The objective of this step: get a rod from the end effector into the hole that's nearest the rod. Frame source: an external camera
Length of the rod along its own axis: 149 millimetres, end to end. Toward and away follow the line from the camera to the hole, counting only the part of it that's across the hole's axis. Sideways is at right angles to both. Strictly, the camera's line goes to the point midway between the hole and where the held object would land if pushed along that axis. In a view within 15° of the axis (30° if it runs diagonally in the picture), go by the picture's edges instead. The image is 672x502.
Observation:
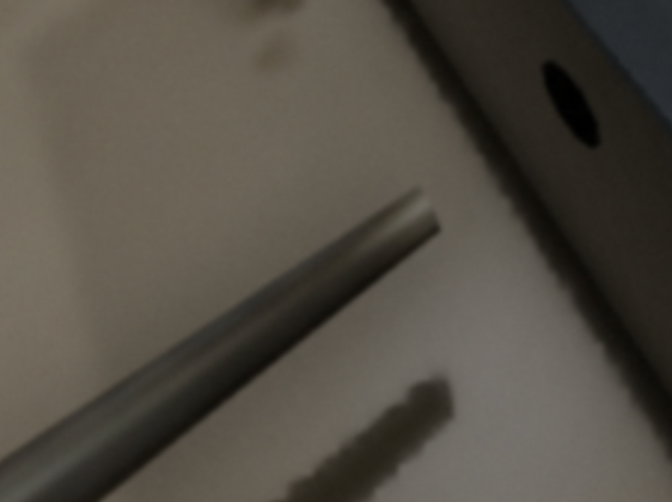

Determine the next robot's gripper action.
Move the rod 2.2 mm away from the camera. Then push it straight in.
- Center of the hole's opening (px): [569, 104]
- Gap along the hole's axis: 15.1 mm
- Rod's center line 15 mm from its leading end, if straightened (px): [239, 347]
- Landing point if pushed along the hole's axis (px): [575, 99]
